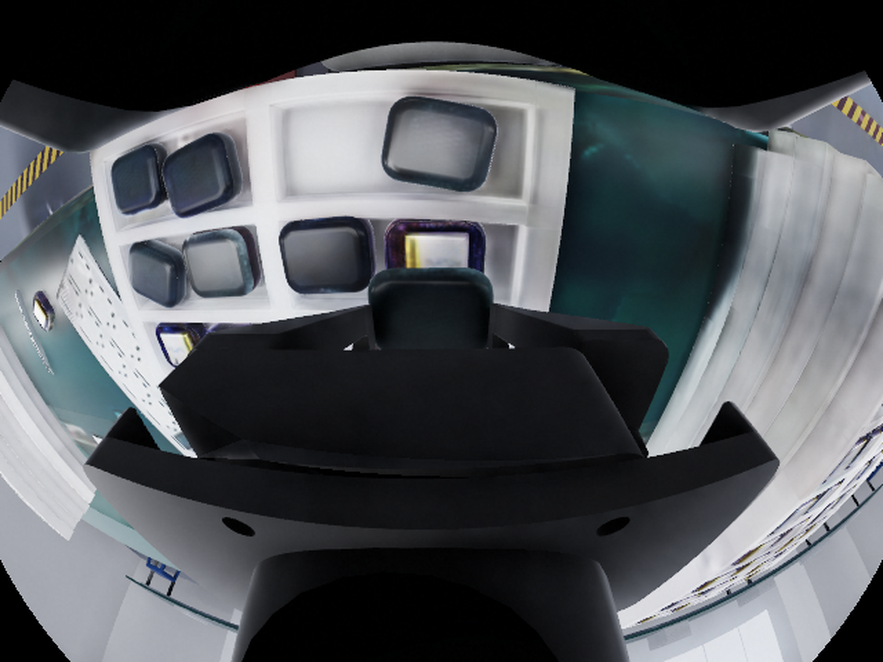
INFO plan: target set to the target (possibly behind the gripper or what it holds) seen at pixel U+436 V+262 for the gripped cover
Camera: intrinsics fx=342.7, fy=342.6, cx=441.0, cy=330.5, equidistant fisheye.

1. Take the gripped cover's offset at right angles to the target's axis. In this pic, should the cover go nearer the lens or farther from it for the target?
Nearer

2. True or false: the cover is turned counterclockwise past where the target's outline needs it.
True
